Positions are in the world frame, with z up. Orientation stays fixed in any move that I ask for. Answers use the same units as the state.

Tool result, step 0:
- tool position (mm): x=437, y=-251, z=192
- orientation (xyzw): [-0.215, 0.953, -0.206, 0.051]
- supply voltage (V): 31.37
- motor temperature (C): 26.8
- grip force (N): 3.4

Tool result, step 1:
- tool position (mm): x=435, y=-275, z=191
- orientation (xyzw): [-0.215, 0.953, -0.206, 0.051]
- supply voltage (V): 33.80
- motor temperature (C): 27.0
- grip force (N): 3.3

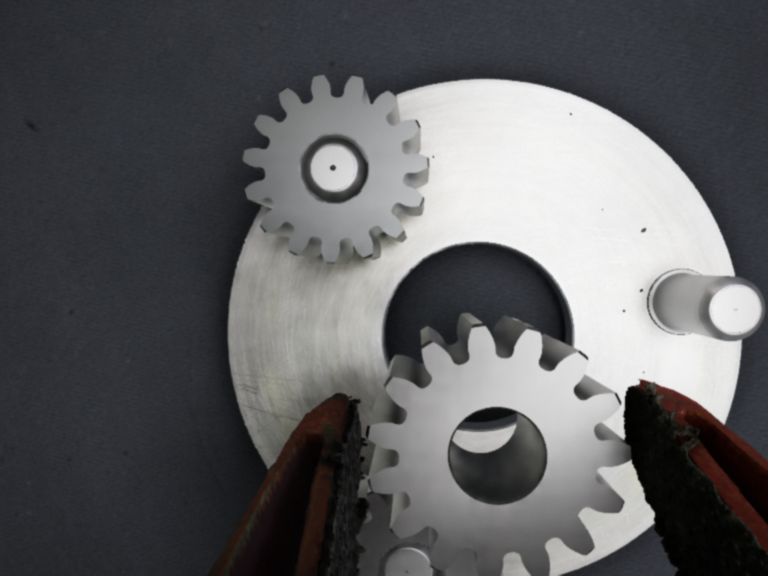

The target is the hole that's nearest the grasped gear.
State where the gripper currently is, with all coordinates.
x=435, y=-275, z=191
